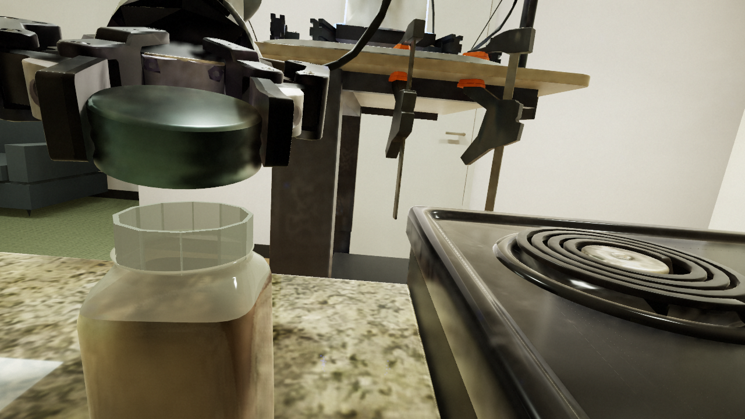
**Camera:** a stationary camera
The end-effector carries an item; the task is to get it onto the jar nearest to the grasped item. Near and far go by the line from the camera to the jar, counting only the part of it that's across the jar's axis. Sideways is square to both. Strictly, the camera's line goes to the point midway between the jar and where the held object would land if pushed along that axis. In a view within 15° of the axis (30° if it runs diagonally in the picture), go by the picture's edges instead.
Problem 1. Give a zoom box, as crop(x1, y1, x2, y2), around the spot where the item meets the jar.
crop(50, 80, 310, 340)
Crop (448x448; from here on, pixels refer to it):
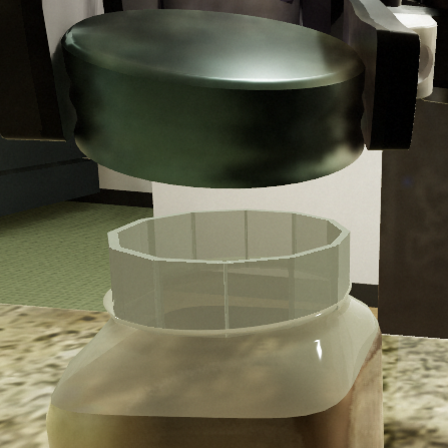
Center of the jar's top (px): [237, 232]
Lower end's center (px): [233, 133]
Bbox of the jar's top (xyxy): [107, 209, 348, 263]
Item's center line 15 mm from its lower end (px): [230, 48]
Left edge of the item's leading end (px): [73, 129]
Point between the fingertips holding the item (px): [230, 93]
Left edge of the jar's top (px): [107, 235]
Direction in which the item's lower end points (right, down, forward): [-0.19, 0.88, 0.44]
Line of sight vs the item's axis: 69 degrees
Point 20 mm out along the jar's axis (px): [234, 121]
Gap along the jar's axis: 17.8 mm
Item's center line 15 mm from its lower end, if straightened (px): [231, 45]
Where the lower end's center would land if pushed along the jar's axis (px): [236, 232]
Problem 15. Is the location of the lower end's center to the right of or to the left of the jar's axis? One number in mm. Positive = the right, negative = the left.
-0.2
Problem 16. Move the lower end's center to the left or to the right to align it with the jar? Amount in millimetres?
Right, 0.2 mm
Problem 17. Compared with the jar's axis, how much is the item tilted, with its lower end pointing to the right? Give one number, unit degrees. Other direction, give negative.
1
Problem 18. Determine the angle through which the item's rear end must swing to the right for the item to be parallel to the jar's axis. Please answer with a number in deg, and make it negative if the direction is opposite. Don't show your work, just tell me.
1
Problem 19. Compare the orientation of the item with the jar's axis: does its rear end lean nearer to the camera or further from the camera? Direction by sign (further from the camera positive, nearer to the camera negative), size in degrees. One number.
-15
